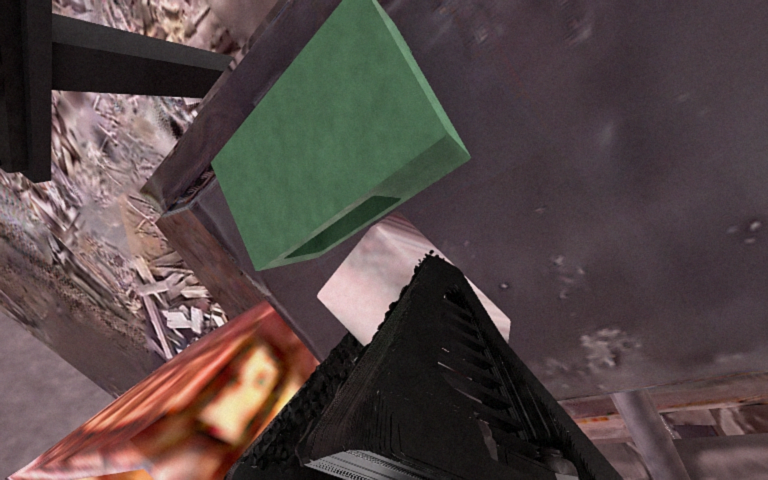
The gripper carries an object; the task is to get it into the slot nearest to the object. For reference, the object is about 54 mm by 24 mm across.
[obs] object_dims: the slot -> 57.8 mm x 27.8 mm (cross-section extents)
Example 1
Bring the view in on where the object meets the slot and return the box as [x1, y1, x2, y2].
[220, 150, 430, 360]
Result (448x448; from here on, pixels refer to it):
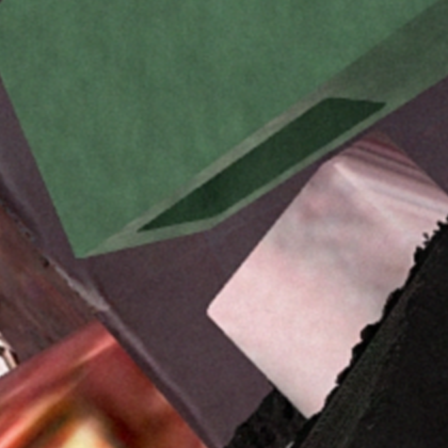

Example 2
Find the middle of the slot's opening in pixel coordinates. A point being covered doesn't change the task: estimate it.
(260, 168)

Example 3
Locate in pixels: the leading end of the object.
(286, 223)

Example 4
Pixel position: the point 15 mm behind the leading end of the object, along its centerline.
(334, 272)

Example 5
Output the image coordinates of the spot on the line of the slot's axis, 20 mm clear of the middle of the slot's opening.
(299, 249)

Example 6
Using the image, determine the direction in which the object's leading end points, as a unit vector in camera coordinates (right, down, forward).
[-0.71, -0.70, 0.08]

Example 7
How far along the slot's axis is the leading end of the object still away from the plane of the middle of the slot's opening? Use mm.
13.6 mm

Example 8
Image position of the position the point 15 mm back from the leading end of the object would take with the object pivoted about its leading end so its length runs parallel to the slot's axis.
(316, 286)

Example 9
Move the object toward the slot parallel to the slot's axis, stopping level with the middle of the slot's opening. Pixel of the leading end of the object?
(259, 168)

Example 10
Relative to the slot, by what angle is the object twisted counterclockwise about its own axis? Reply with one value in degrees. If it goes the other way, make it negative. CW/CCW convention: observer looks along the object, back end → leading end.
11

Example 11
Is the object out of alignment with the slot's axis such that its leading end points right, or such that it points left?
Left

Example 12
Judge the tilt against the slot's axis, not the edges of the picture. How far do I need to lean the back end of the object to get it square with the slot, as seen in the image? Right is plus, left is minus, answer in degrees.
-19°

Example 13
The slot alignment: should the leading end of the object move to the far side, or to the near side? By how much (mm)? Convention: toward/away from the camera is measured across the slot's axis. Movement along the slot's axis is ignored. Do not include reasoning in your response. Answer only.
0.7 mm to the far side
